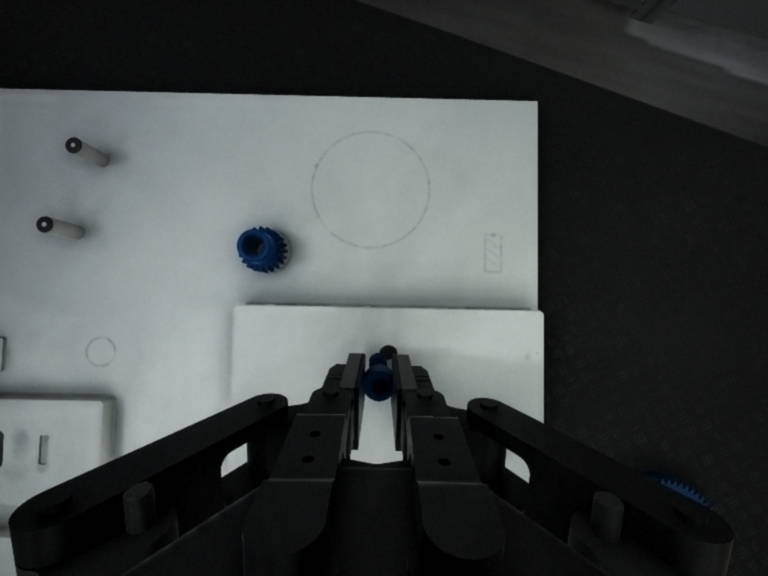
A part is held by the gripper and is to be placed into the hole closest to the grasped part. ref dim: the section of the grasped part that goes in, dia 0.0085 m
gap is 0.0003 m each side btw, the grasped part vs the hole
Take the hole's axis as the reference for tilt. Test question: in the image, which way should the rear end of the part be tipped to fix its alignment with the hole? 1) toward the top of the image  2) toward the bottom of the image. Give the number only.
1
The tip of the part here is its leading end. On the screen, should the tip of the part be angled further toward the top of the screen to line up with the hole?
No
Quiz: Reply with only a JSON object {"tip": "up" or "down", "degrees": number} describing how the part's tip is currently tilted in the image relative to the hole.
{"tip": "up", "degrees": 11}
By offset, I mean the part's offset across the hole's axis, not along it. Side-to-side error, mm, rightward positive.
-5 mm
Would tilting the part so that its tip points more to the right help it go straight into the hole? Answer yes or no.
yes
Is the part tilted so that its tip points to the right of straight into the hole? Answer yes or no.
no
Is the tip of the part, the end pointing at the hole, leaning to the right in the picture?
No
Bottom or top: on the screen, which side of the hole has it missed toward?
bottom
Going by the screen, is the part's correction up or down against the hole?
The correction is up on the screen.
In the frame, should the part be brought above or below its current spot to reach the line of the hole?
Above
